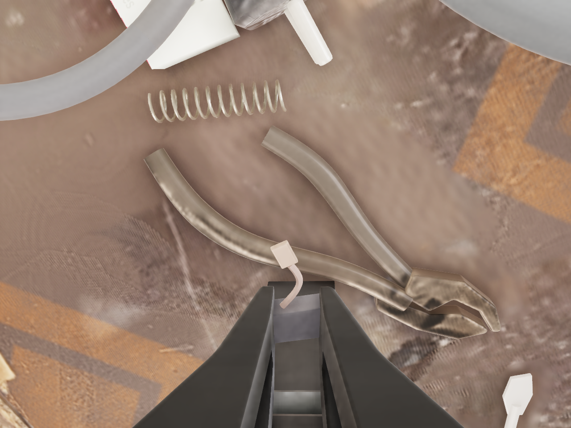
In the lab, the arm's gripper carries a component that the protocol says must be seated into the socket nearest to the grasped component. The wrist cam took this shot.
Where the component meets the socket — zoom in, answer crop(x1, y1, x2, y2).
crop(180, 128, 480, 428)
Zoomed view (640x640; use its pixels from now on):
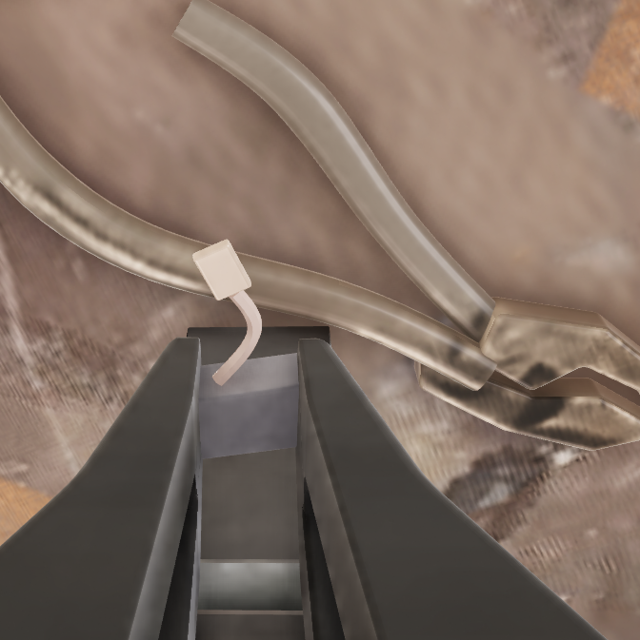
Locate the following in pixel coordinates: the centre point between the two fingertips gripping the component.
(248, 380)
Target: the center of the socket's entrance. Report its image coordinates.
(255, 585)
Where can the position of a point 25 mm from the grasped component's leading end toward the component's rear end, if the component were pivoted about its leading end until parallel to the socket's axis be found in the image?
(242, 234)
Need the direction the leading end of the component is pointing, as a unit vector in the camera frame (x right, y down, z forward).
[0.04, 0.81, 0.58]
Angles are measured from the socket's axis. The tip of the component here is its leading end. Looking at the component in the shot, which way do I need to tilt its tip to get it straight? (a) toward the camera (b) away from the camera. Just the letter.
a
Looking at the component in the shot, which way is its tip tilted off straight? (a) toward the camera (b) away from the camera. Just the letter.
b
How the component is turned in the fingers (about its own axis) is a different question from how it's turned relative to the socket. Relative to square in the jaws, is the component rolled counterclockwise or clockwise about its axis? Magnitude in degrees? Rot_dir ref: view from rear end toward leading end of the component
counterclockwise, 9°
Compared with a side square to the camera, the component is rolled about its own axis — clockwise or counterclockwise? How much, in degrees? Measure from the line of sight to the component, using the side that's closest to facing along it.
counterclockwise, 7°
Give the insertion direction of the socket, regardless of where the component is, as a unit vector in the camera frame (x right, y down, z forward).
[0.03, 0.95, 0.32]
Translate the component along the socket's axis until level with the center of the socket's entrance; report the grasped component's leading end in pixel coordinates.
(253, 587)
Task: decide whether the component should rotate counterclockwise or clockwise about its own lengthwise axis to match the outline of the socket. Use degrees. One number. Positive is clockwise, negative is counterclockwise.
10
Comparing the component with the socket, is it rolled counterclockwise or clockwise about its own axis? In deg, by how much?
counterclockwise, 10°
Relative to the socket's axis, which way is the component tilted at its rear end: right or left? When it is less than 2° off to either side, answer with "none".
none
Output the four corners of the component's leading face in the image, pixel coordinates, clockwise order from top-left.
(192, 428), (297, 413), (306, 446), (198, 462)
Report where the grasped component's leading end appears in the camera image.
(248, 437)
